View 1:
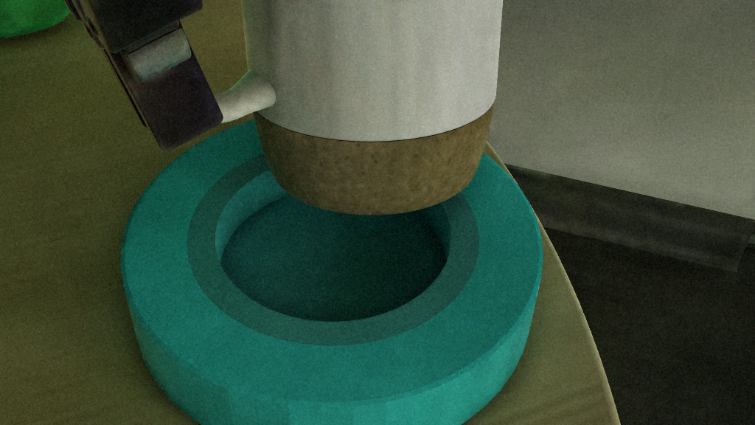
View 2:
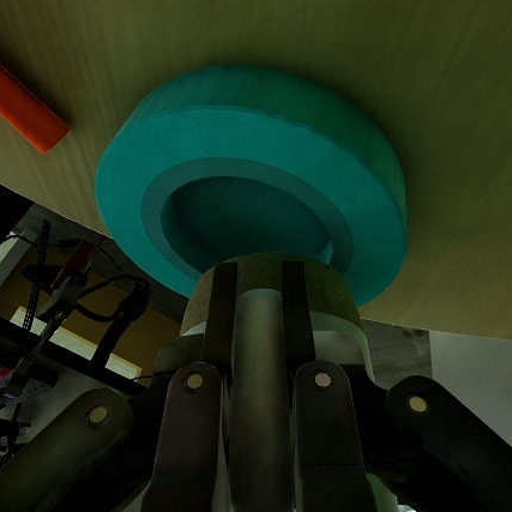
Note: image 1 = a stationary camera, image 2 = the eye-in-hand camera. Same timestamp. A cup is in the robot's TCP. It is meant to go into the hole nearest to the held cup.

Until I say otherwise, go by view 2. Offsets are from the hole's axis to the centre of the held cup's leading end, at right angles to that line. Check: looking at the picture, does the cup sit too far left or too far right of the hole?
Too far right
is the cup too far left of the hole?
no
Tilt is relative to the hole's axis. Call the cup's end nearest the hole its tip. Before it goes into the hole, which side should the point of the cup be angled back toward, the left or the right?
It should be angled back toward the right.
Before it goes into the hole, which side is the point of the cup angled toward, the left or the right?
It's angled toward the left.
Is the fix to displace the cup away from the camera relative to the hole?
No
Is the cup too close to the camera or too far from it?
Too far
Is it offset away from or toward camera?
Away
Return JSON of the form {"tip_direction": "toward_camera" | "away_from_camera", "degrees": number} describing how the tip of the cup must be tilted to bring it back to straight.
{"tip_direction": "away_from_camera", "degrees": 2}
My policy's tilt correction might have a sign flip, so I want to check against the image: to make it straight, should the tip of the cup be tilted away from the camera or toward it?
The tip should be tilted away from the camera.
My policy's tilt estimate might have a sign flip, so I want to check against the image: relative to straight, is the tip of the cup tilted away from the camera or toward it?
The tip is tilted toward the camera.
